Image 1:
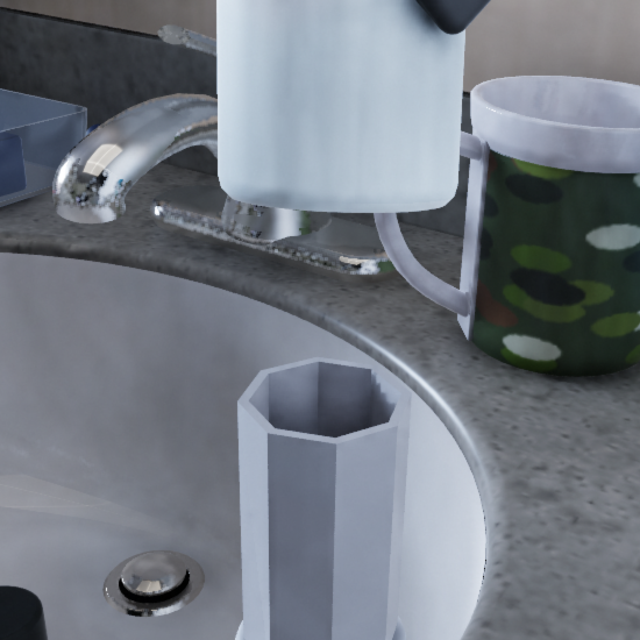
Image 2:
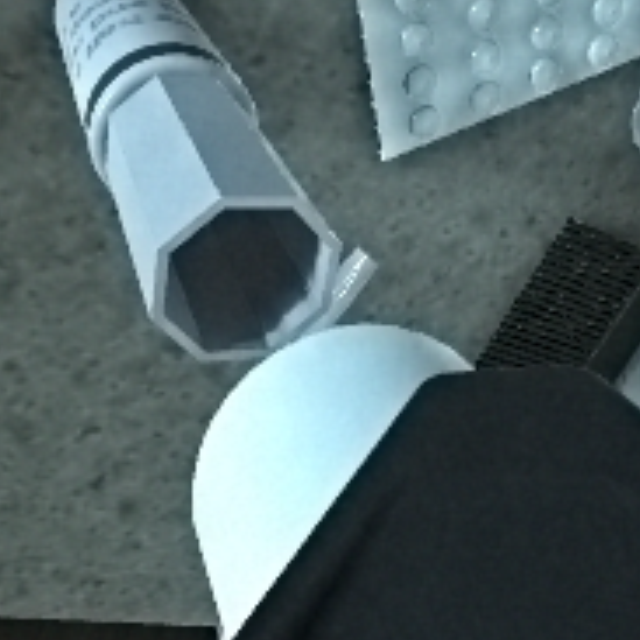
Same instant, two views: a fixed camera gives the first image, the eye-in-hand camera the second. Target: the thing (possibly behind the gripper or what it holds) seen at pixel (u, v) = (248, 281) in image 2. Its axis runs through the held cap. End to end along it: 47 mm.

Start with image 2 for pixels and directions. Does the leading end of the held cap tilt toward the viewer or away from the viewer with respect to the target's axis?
away
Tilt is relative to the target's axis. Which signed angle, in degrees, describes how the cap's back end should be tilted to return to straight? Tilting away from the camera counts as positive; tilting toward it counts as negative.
+12°
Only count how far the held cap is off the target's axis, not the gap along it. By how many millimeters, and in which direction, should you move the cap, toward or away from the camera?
3 mm toward the camera
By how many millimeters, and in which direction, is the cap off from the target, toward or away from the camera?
3 mm away from the camera
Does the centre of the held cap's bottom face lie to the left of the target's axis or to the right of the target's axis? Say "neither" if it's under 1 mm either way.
neither
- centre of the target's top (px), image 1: (326, 397)
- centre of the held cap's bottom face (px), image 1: (339, 200)
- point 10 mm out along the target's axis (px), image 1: (327, 334)
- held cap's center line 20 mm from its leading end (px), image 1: (342, 37)
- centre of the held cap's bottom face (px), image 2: (344, 462)
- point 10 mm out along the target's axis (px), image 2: (271, 327)
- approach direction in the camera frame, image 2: [-0.34, -0.45, 0.83]
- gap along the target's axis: 30 mm
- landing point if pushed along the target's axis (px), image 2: (260, 295)
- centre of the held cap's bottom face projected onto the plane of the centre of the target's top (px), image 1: (334, 405)
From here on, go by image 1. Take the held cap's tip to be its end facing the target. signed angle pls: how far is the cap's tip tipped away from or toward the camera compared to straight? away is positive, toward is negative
-13°
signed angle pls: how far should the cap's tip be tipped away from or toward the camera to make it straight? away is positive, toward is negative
+13°
